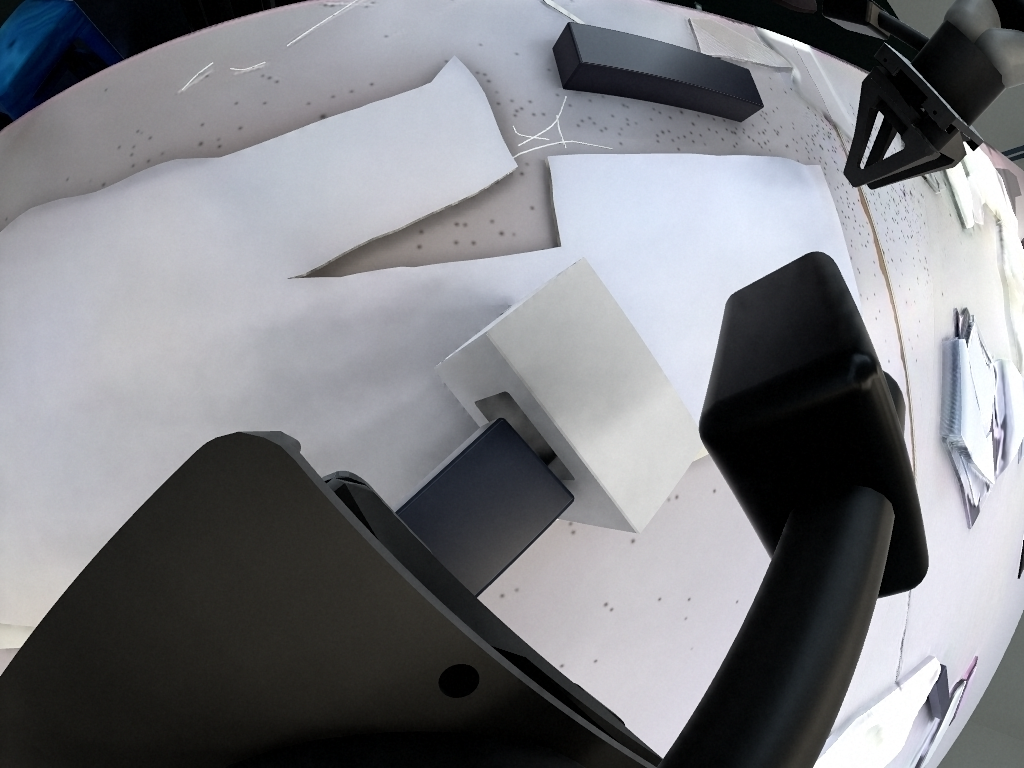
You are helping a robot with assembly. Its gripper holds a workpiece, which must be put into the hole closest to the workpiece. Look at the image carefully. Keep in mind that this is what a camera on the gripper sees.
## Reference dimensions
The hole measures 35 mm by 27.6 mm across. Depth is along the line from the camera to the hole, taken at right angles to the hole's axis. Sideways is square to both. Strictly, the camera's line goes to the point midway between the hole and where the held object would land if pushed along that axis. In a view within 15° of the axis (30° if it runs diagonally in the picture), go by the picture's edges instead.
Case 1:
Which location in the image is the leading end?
x=528, y=458

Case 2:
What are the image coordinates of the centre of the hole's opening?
x=522, y=439

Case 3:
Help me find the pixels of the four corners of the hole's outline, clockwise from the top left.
x=473, y=402, x=507, y=390, x=576, y=480, x=533, y=478

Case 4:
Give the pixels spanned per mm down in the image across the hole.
3.1

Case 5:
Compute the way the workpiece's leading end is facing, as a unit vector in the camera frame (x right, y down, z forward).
[0.71, -0.63, 0.32]

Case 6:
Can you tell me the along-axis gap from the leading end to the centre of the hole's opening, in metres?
0.002

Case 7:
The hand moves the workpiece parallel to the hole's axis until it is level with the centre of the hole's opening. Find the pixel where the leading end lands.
x=532, y=453

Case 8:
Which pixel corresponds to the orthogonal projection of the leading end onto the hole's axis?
x=517, y=444

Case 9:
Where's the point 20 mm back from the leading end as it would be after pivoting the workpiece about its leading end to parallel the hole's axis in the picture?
x=484, y=501

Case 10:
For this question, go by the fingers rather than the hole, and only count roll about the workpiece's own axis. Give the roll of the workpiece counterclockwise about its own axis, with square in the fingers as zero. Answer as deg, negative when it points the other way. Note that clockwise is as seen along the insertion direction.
+8

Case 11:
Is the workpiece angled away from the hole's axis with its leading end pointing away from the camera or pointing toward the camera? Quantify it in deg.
7° toward

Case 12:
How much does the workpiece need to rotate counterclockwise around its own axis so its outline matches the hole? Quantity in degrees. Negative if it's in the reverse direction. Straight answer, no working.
-8

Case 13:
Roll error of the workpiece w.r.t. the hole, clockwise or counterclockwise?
Counterclockwise
